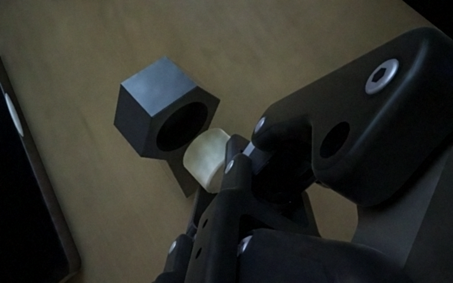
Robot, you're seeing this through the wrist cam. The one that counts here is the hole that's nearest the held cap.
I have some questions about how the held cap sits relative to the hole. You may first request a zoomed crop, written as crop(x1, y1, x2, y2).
crop(130, 60, 250, 180)
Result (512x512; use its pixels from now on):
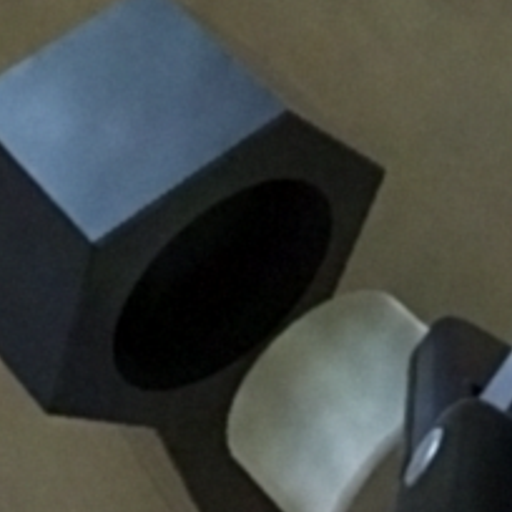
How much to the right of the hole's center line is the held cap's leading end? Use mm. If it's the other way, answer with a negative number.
0.2
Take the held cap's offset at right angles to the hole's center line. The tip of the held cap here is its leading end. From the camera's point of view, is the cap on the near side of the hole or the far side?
The far side.
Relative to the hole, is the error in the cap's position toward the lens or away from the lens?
Away from the lens
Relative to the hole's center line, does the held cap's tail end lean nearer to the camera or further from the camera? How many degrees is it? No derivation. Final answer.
7 degrees nearer
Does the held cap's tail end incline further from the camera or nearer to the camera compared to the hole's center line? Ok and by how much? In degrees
7 degrees nearer
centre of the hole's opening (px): (227, 288)
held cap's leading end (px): (319, 382)
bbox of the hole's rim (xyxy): [113, 177, 332, 391]
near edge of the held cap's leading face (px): (276, 337)
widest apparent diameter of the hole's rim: 274 px
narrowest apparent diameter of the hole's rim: 136 px
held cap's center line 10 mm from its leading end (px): (374, 436)
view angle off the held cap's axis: 59 degrees
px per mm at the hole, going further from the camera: 4.6
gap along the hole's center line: 9.9 mm
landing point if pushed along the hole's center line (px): (266, 327)
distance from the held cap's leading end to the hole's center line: 13.0 mm
